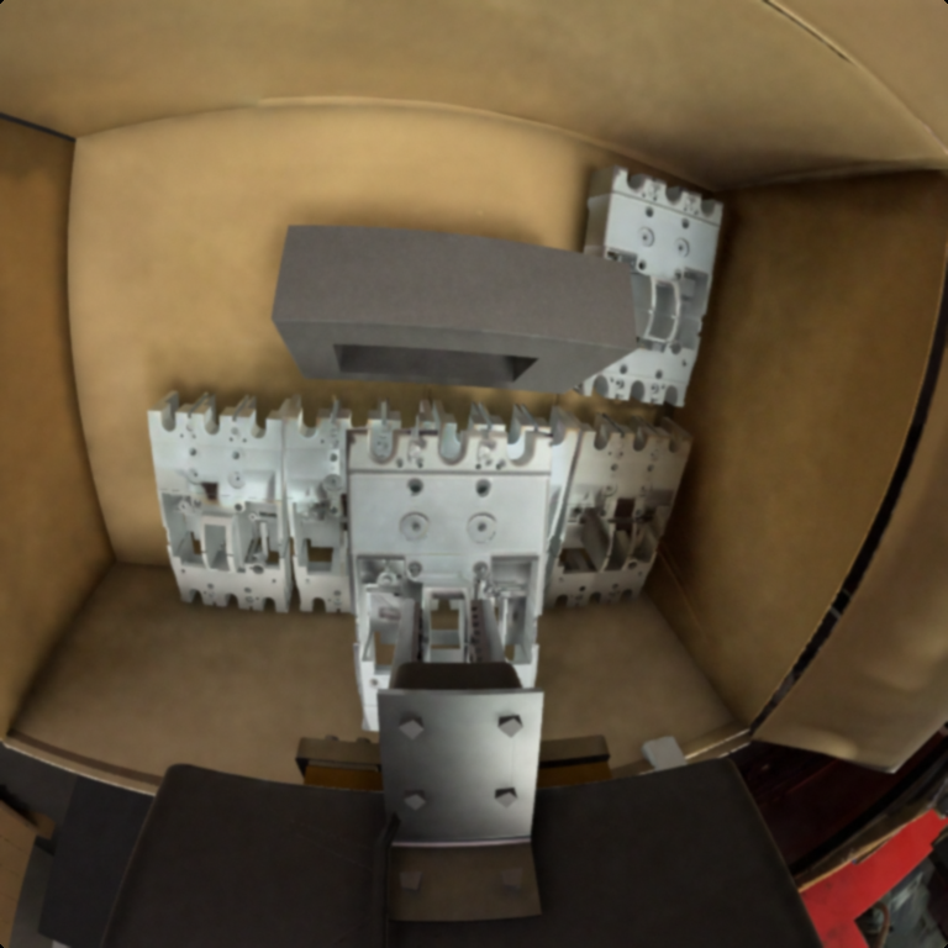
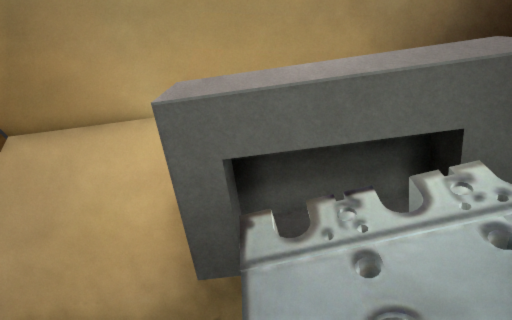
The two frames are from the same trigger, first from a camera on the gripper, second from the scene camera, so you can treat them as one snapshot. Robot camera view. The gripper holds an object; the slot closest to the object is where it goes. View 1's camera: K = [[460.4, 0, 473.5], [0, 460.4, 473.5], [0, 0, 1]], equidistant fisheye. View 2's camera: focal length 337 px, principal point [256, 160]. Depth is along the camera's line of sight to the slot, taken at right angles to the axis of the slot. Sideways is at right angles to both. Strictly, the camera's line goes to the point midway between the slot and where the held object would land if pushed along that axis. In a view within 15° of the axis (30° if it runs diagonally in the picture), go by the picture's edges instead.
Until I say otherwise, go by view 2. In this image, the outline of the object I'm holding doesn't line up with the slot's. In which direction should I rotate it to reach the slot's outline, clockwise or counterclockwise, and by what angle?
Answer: Clockwise, 7°.

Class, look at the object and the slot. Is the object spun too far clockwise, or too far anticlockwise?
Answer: anticlockwise

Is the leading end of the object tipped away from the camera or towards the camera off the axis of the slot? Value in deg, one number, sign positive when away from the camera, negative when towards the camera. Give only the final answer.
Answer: -12

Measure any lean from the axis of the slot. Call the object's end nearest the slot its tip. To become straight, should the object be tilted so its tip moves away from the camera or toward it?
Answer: It should be tilted so its tip moves away from the camera.
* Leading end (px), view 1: [449, 429]
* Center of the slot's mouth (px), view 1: [433, 364]
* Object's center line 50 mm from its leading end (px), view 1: [446, 552]
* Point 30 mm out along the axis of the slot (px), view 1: [430, 436]
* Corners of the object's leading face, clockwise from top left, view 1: [345, 429], [361, 426], [534, 430], [553, 434]
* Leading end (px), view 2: [392, 227]
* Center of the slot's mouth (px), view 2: [342, 193]
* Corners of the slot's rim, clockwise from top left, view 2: [222, 159], [464, 128], [454, 224], [239, 248]
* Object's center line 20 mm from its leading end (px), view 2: [427, 294]
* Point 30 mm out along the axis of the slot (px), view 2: [369, 247]
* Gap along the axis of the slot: 27.5 mm
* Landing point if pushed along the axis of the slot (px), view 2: [362, 181]
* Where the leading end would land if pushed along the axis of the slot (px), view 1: [450, 362]
